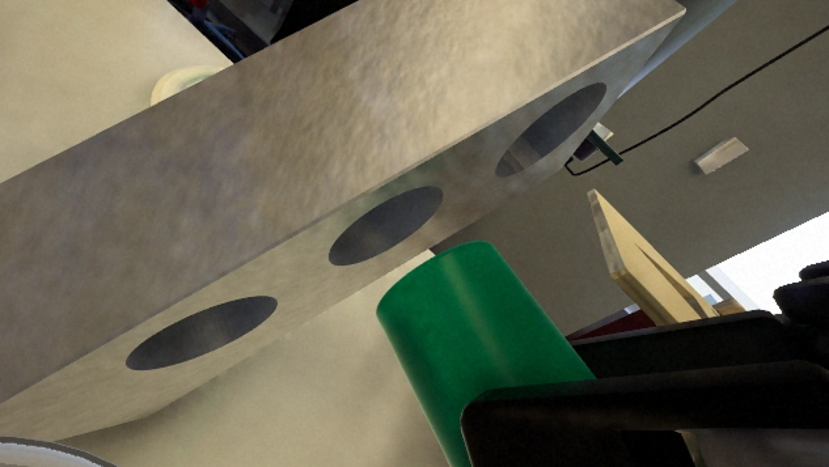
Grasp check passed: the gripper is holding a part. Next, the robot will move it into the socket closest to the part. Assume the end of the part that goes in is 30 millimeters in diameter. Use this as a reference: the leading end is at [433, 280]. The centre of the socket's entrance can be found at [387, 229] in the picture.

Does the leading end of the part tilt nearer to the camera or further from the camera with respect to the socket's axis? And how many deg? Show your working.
Leading end at [433, 280]
20 mm back along its center line: [488, 366]
If it were straight, that would be at [488, 365]
The difference has a component of 2.2 px nearer to the camera
At about 0.77 px/mm, that's 2.2 / 0.77 = 2.9 mm
Its back end leans asin(2.9 / 20) = 8° that way, so its leading end points further from the camera
=> further, 8°

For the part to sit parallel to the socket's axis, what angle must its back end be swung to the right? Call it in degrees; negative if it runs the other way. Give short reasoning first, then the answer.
Leading end at [433, 280]
20 mm back along its center line: [488, 366]
If it were straight, that would be at [488, 365]
The difference has a component of 0.9 px to the left
At about 5.09 px/mm, that's 0.9 / 5.09 = 0.2 mm
Its back end leans asin(0.2 / 20) = 1° that way, so its leading end points to the right
=> 1

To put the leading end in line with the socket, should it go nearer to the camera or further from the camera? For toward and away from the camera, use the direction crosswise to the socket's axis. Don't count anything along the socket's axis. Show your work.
Leading end at [433, 280], socket at [387, 229]
Gap along the axis ≈ 16.4 mm
Pushed straight in, it lands at [395, 221]
Its miss has a component of 2.2 px nearer to the camera
Scale that way ≈ 1.35 px/mm
Offset = 2.2 / 1.35 = 1.6 mm
=> further

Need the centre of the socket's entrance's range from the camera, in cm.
8.1 cm

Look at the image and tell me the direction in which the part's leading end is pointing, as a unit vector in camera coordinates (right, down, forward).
[-0.45, -0.75, 0.49]
